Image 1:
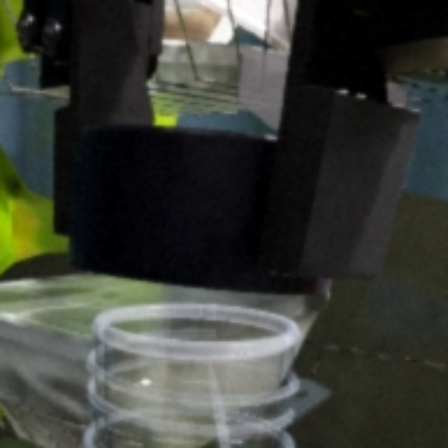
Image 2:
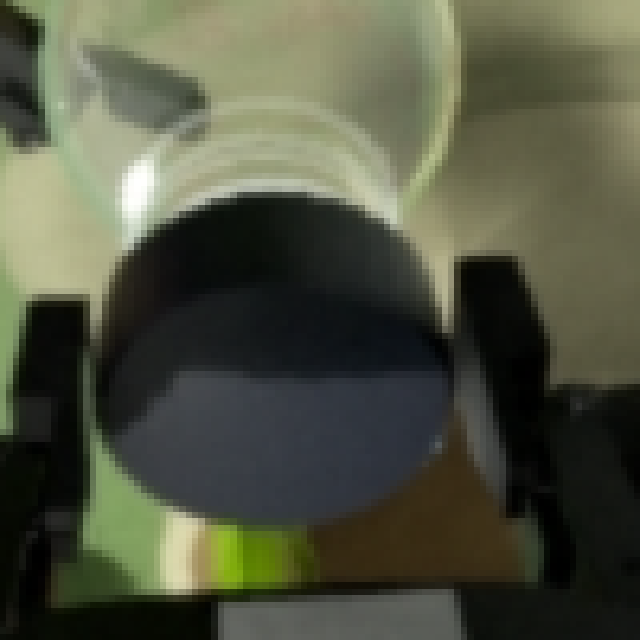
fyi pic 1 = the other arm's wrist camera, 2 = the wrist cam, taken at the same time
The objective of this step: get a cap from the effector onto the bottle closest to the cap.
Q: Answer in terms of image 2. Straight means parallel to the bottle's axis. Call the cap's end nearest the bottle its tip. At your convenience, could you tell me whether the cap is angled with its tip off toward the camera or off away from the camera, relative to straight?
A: Toward
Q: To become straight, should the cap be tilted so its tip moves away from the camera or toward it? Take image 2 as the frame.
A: It should be tilted so its tip moves away from the camera.
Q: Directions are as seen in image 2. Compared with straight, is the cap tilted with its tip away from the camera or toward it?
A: It's tilted with its tip toward the camera.
